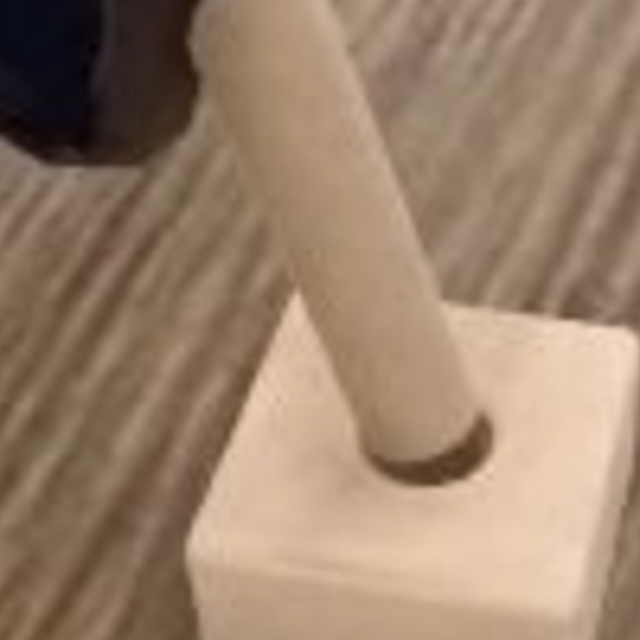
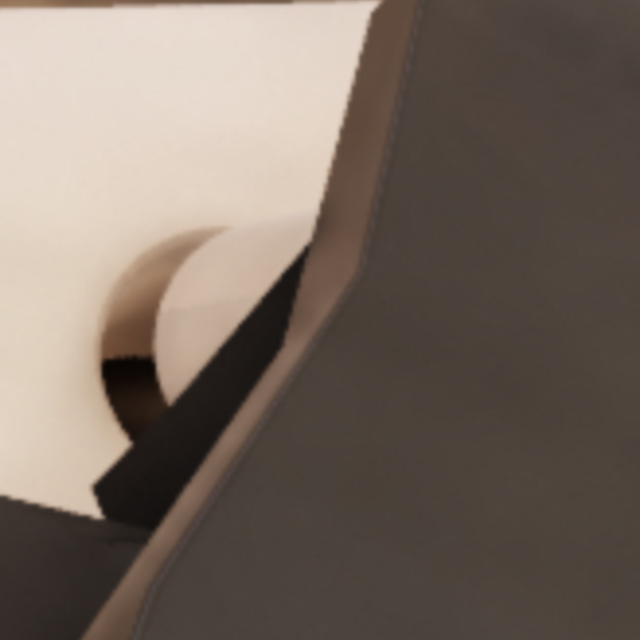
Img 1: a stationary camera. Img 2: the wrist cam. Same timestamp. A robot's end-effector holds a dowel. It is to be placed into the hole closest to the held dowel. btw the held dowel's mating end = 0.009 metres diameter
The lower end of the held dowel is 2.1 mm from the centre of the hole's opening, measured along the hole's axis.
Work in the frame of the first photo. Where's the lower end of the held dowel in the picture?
(420, 419)
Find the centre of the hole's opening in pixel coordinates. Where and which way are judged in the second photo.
(236, 359)
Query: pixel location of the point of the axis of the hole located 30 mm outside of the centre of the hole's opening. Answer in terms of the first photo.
(415, 87)
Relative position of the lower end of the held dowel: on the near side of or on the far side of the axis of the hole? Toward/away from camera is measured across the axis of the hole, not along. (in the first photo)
Near side
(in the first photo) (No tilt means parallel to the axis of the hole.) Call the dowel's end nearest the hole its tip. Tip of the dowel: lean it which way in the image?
Left
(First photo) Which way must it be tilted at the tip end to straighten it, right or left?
left
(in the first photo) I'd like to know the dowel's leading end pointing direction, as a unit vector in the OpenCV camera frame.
[0.25, 0.60, 0.76]
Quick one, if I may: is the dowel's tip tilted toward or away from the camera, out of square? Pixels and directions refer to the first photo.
Toward
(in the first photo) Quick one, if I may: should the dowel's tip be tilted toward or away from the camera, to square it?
Away
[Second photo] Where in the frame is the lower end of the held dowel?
(273, 347)
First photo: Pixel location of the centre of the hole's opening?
(427, 433)
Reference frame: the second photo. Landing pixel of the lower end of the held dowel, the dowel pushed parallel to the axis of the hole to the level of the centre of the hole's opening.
(258, 365)
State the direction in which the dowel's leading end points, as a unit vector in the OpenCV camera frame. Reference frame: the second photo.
[-0.33, -0.02, 0.94]
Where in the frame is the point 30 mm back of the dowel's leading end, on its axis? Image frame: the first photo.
(285, 73)
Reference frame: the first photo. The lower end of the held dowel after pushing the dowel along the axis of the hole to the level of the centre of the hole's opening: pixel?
(421, 440)
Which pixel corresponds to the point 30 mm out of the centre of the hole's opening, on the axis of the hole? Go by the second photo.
(498, 38)
